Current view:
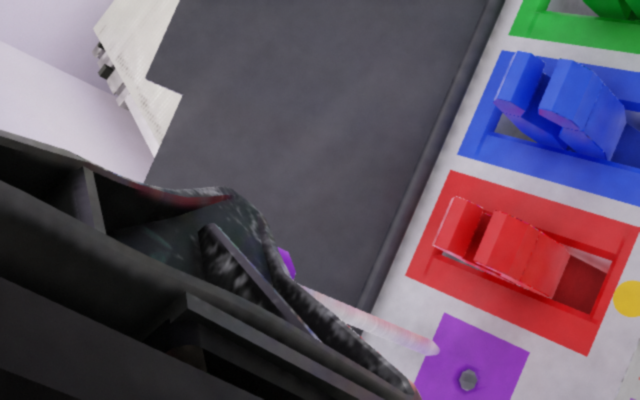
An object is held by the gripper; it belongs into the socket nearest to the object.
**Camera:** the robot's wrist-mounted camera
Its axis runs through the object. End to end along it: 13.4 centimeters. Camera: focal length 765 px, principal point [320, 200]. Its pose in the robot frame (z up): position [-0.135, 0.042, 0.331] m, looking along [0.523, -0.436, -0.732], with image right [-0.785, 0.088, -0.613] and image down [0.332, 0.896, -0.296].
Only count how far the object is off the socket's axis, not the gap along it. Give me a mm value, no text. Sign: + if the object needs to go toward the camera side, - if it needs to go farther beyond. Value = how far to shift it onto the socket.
2.7
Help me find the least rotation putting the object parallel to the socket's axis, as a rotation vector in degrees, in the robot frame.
[-7, -6, 0]
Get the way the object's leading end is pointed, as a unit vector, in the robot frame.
[-0.10, 0.12, -0.99]
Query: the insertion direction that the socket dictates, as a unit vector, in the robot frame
[0.00, 0.00, -1.00]
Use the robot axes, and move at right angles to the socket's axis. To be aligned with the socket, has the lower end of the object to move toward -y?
no
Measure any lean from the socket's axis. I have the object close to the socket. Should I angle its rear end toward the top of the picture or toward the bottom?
Bottom
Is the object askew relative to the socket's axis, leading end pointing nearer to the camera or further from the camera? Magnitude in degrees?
8° nearer
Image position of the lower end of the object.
[436, 350]
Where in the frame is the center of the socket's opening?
[464, 379]
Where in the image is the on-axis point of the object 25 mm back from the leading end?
[385, 329]
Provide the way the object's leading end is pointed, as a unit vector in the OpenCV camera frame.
[0.70, 0.37, 0.61]
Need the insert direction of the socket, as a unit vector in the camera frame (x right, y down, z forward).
[0.61, 0.30, 0.73]
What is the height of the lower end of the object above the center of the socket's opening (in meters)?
0.0170
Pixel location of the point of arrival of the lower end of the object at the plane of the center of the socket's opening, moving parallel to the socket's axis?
[462, 358]
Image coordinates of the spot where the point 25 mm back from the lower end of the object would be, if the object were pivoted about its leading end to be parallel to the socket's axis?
[393, 337]
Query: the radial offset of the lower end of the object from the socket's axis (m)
0.0068
